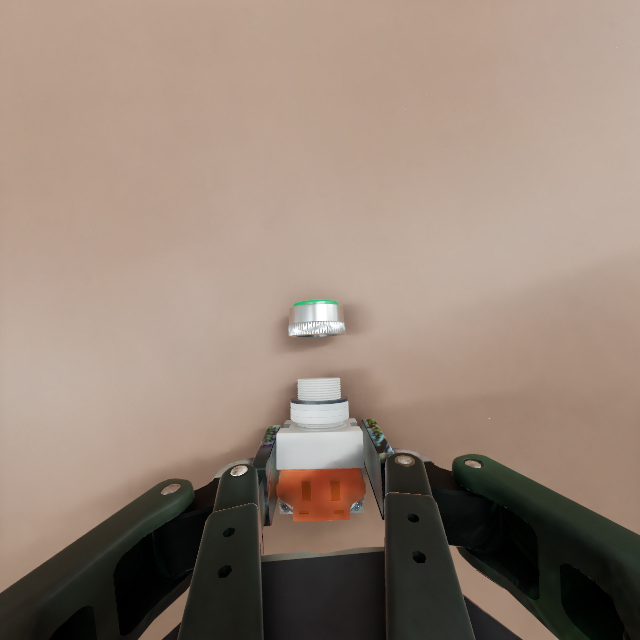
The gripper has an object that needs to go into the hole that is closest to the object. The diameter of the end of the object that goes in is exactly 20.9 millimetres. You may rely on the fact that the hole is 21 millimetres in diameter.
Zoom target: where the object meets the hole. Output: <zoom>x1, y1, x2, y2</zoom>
<zoom>160, 270, 450, 560</zoom>
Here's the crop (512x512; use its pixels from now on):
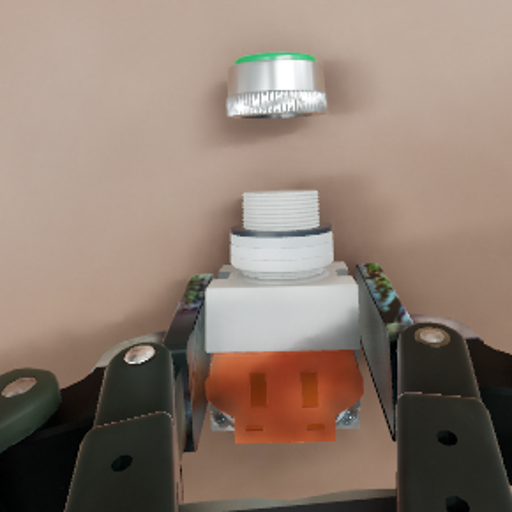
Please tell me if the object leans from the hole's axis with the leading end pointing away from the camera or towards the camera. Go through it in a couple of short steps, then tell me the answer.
If it were straight, the object would be seen about 96° from end-on
It's seen about 92° from end-on
Its back end leans 96 - 92 = 4° towards the camera, so its leading end points away from the camera
Final answer: away
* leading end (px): [280, 191]
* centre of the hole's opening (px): [277, 116]
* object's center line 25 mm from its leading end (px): [282, 287]
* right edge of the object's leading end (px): [318, 190]
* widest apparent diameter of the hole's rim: 74 px
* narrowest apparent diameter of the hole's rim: 4 px
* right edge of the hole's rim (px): [314, 114]
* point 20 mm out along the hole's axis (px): [280, 187]
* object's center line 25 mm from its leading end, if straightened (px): [284, 285]
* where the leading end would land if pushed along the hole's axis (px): [277, 115]
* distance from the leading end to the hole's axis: 1.8 mm
